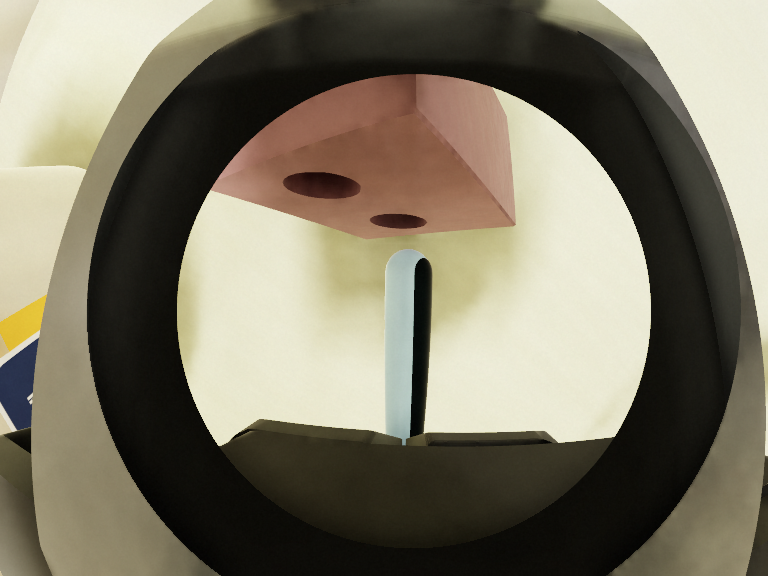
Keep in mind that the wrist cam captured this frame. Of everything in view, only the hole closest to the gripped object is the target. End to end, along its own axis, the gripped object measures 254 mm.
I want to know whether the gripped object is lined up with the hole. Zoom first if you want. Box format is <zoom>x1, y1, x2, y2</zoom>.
<zoom>290, 170, 610, 490</zoom>
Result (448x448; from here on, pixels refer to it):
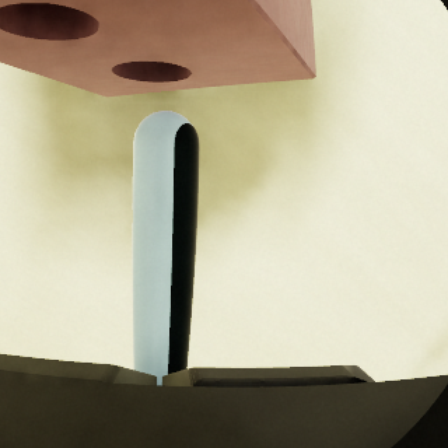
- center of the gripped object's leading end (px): [167, 111]
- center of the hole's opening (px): [152, 72]
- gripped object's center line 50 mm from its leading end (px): [157, 349]
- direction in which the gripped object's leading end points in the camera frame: [0.04, -0.99, 0.15]
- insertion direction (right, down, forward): [0.02, -1.00, 0.07]
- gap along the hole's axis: 7.8 mm
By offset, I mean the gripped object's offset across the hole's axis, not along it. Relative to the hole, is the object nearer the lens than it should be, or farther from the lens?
Farther
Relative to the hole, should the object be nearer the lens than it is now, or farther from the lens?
Nearer
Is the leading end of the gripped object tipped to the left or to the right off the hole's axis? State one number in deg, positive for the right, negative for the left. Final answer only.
1
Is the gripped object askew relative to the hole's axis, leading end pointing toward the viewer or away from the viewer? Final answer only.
away
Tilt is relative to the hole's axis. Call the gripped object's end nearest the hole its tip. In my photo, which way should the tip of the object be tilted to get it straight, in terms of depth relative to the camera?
Toward the camera
